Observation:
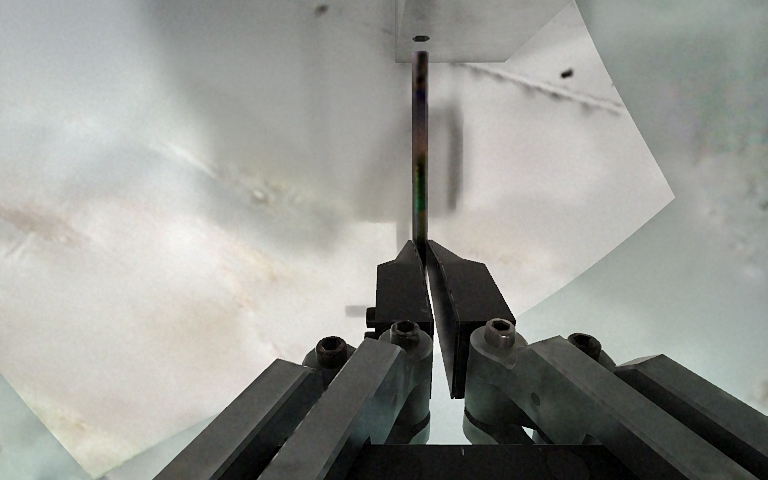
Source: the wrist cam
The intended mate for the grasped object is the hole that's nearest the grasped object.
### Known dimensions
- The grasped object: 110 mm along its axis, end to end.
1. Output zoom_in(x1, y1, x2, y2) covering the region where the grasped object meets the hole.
zoom_in(340, 0, 520, 180)
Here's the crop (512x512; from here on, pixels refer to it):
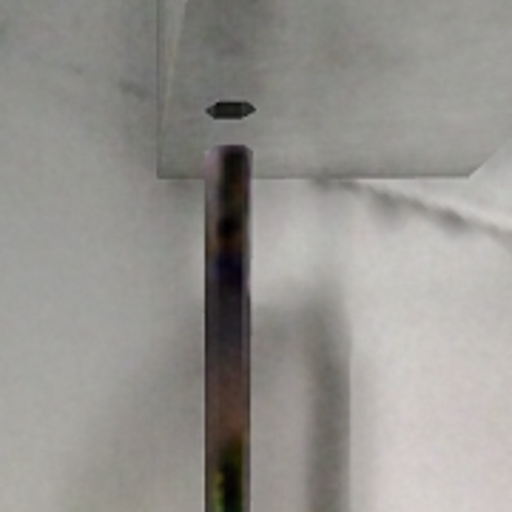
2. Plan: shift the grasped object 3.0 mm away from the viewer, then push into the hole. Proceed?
Yes. It's already straight, so go ahead.
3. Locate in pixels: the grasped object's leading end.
[228, 150]
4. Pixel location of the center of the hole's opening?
[230, 110]
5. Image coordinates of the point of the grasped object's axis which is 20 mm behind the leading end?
[227, 337]
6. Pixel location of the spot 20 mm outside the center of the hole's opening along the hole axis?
[229, 293]
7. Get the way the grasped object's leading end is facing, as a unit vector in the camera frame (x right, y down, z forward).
[-0.02, -0.98, -0.19]
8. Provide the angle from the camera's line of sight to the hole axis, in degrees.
71.2
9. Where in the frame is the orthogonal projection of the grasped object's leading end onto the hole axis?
[230, 159]
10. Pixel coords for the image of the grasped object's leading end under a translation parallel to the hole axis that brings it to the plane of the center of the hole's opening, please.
[228, 100]
